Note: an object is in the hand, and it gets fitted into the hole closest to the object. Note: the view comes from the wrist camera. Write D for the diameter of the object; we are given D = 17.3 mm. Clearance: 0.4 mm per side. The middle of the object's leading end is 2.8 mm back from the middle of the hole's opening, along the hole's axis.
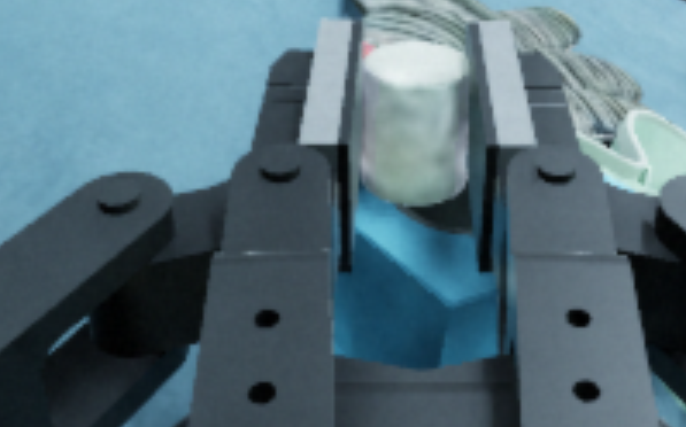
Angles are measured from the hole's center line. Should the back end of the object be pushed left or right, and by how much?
Right, 8°

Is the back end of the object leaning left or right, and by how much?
Left, 8°

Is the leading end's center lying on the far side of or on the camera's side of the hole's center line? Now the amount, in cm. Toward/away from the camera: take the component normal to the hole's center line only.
0.07 cm to the camera's side
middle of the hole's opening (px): (456, 202)
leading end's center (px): (414, 181)
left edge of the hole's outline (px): (401, 192)
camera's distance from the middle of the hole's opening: 17.6 cm
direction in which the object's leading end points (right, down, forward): [-0.04, 0.93, 0.36]
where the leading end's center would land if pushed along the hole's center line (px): (411, 196)
